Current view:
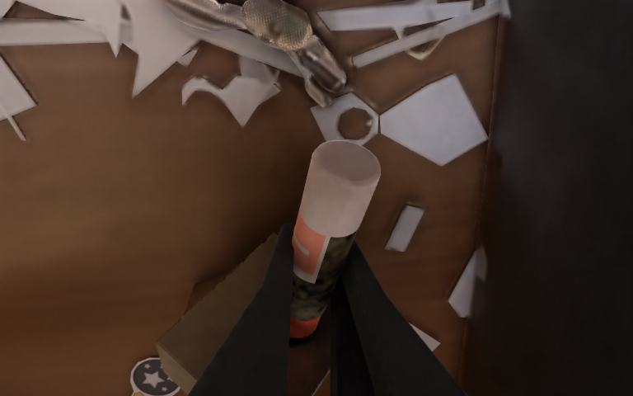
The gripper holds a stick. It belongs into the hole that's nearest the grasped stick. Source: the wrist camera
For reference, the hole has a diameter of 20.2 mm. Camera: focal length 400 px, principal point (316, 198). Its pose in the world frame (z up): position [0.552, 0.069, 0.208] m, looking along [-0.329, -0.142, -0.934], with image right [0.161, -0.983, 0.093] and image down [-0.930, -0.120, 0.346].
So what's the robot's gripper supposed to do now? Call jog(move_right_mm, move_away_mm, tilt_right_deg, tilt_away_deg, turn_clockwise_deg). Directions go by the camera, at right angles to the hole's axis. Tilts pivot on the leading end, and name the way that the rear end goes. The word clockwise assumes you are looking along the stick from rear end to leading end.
jog(-1.8, 0.3, 1, -4, 0)

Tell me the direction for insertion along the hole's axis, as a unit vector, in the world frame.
[-0.88, 0.00, -0.48]

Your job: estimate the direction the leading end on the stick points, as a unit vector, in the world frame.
[-0.91, 0.01, -0.41]

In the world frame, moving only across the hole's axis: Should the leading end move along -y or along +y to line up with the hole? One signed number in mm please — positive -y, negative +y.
-1.6

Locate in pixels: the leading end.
(296, 319)

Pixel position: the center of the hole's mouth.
(291, 320)

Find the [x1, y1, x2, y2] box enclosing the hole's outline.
[266, 297, 316, 345]

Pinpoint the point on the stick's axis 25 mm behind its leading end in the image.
(308, 283)

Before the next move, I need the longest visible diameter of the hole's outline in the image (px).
51

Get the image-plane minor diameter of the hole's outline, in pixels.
48

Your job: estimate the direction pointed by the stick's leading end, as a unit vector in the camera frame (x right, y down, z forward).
[-0.19, 0.70, 0.69]

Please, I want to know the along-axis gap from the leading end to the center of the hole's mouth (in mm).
3.1

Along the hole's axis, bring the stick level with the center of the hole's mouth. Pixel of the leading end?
(295, 322)

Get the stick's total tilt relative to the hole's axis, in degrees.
4
